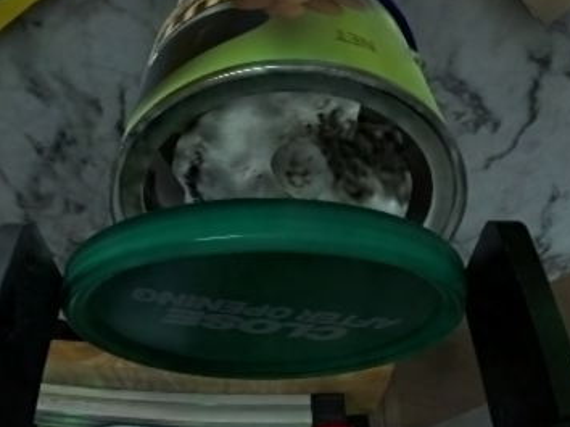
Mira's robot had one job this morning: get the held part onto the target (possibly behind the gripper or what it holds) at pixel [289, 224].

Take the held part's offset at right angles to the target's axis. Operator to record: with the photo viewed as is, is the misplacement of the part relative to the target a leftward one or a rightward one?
Leftward
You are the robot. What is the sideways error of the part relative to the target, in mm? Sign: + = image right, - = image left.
-5.6 mm
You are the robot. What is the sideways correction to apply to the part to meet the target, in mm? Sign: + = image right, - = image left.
+5.6 mm
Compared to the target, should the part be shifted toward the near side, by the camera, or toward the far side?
Toward the near side, 5.7 mm.
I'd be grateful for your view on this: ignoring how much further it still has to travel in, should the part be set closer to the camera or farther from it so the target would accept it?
closer
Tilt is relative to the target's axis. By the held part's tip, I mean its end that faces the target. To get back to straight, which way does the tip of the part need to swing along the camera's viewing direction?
Away from the camera
